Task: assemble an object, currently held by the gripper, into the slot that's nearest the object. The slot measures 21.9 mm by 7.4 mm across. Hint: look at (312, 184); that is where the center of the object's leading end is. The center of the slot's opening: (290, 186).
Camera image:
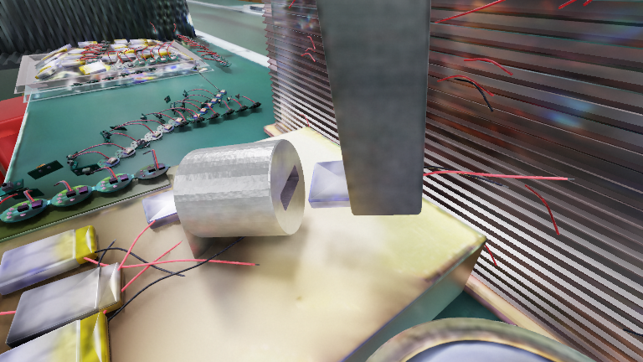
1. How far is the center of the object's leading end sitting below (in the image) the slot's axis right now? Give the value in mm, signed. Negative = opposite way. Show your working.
Leading end at (312, 184), slot at (290, 186)
Gap along the axis ≈ 8.2 mm
Pushed straight in, it lands at (292, 185)
Its miss has a component of 0.6 px toward the top of the picture
Scale that way ≈ 2.56 px/mm
Offset = 0.6 / 2.56 = 0.2 mm
=> -0.2

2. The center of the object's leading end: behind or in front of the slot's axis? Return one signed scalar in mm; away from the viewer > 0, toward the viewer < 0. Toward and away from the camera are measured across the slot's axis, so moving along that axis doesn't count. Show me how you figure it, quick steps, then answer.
Leading end at (312, 184), slot at (290, 186)
Gap along the axis ≈ 8.2 mm
Pushed straight in, it lands at (292, 185)
Its miss has a component of 2.4 px away from the viewer
Scale that way ≈ 0.91 px/mm
Offset = 2.4 / 0.91 = 2.6 mm
=> 2.6

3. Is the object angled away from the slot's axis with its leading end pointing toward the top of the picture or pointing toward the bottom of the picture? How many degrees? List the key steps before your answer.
Leading end at (312, 184)
50 mm back along its center line: (452, 175)
If it were straight, that would be at (452, 174)
The difference has a component of 1.3 px toward the bottom of the picture
At about 2.92 px/mm, that's 1.3 / 2.92 = 0.4 mm
Its rear end leans asin(0.4 / 50) = 0° that way
=> 0°

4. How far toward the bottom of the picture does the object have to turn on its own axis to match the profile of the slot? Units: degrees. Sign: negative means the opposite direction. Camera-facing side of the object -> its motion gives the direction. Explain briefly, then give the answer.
Across its leading end, its midline runs from (308, 205) to (316, 165)
Matched to the slot, that would run from (307, 200) to (317, 170)
So it's rolled about 16° toward the bottom of the picture
=> -16

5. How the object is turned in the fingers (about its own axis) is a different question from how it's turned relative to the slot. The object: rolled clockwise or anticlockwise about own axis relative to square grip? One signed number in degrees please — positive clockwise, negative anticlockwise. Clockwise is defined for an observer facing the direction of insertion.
-15

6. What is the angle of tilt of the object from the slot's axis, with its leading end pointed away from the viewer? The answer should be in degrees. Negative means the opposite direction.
0
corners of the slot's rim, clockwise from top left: (295, 163), (299, 178), (285, 212), (279, 196)
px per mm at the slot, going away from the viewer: 0.9
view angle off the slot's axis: 69°
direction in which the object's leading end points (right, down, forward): [-0.96, 0.06, 0.26]
